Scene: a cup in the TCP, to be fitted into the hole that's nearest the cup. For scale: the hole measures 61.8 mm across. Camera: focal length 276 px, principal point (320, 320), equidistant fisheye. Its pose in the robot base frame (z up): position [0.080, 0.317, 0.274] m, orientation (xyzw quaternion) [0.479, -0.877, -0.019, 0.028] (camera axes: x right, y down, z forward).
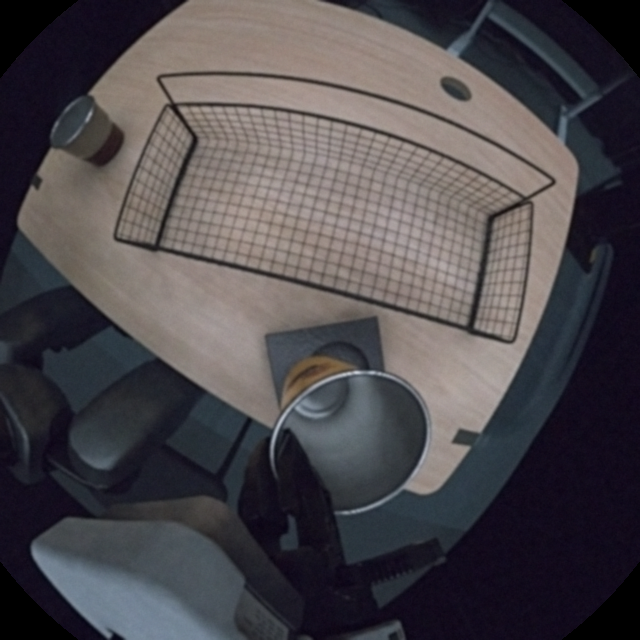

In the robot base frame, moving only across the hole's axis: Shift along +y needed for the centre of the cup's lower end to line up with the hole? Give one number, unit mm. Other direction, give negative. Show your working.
Move right ≈ 20.6 mm, along [-0.35, -0.94, 0.00]
Move farther from the camera ≈ -3.7 mm, along [-0.94, 0.35, 0.00]
y: 20.6 × -0.94 + -3.7 × 0.35 = -20.7 mm
So: -20.7
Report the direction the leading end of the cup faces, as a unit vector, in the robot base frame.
[0.06, 0.13, -0.99]
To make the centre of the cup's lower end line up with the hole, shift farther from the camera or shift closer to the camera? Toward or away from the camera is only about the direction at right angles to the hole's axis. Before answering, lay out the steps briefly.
Leading end at (318, 389), hole at (338, 373)
Gap along the axis ≈ 24.9 mm
Pushed straight in, it lands at (317, 381)
Its miss has a component of 3.7 px farther from the camera
Scale that way ≈ 1.0 px/mm
Offset = 3.7 / 1.0 = 3.7 mm
So: Closer
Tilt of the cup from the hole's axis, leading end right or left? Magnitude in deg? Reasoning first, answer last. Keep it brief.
Leading end at (318, 389)
50 mm back along its center line: (330, 409)
If it were straight, that would be at (320, 411)
The difference has a component of 10.4 px right
At about 1.44 px/mm, that's 10.4 / 1.44 = 7.2 mm
Its tail end leans asin(7.2 / 50) = 8° that way, so its leading end points left
So: Left, 8°
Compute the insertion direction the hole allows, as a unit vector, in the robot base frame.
[0.00, 0.00, -1.00]
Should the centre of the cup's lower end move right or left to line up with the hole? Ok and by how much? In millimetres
Right, 20.6 mm
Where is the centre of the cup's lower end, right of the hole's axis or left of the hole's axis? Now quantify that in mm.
Left, 20.6 mm
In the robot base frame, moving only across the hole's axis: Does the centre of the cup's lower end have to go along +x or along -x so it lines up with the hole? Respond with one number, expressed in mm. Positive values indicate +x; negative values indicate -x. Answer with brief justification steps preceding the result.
Move right ≈ 20.6 mm, along [-0.35, -0.94, 0.00]
Move farther from the camera ≈ -3.7 mm, along [-0.94, 0.35, 0.00]
x: 20.6 × -0.35 + -3.7 × -0.94 = -3.7 mm
So: -3.7
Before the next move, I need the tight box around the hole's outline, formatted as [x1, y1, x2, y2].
[305, 341, 369, 403]
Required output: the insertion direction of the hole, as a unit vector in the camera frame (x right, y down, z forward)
[-0.03, -0.06, 1.00]
